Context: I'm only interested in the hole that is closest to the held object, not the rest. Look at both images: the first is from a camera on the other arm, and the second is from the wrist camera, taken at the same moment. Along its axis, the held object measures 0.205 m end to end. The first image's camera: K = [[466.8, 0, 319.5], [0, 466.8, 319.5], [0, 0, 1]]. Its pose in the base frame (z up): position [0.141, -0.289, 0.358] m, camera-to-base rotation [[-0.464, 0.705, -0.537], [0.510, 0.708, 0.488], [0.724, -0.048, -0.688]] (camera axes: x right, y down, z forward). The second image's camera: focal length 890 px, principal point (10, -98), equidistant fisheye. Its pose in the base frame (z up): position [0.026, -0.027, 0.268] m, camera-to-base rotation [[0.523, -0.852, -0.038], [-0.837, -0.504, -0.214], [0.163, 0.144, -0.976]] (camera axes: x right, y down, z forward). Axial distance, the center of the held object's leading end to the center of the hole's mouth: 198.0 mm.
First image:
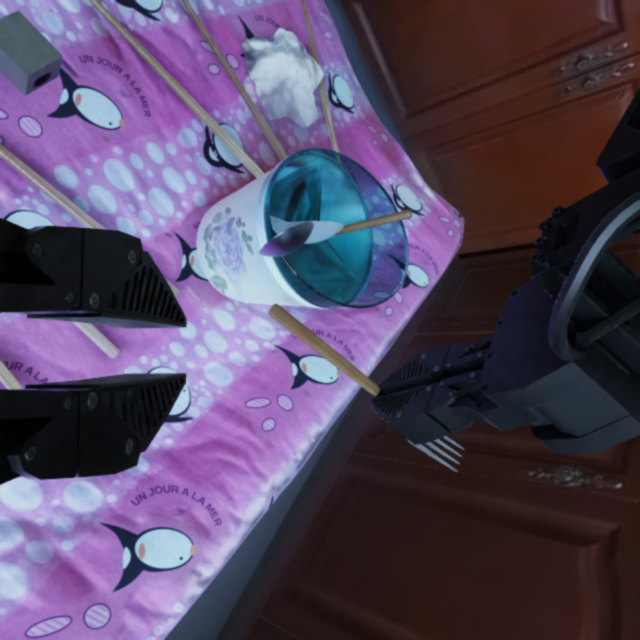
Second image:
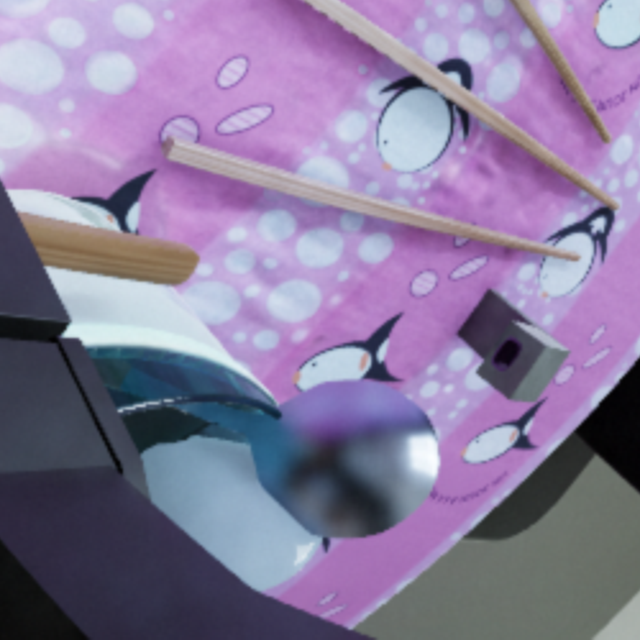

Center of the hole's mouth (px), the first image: (42, 79)
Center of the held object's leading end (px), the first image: (271, 307)
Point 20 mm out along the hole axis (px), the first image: (70, 107)
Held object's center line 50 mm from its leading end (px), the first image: (322, 348)
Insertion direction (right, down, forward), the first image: [-0.66, -0.68, -0.32]
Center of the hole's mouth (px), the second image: (506, 354)
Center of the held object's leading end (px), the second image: (188, 266)
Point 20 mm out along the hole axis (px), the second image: (487, 349)
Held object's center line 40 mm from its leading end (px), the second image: (69, 244)
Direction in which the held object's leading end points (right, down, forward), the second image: [0.75, 0.39, 0.54]
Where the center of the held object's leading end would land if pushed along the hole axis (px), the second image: (511, 353)
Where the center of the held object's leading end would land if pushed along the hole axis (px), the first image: (41, 78)

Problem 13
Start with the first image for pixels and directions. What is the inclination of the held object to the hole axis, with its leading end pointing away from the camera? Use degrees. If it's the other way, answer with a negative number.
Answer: 5

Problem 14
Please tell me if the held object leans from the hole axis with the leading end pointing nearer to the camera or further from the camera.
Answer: Further

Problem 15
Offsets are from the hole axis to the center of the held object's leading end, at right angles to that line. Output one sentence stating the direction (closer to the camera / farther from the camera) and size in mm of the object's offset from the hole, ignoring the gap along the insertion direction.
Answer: The object is 2.2 mm closer to the camera.

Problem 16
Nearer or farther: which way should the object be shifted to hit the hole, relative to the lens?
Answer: Farther

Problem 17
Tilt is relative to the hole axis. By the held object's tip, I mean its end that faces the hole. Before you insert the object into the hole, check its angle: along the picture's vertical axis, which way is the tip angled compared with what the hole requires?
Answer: Down

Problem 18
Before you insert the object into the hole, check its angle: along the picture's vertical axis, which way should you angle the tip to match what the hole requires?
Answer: Up

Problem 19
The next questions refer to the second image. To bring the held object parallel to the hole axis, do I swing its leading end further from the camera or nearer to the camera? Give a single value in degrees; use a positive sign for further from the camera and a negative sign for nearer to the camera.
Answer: -6

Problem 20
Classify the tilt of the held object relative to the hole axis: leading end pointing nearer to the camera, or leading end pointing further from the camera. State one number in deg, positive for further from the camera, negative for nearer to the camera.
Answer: 6
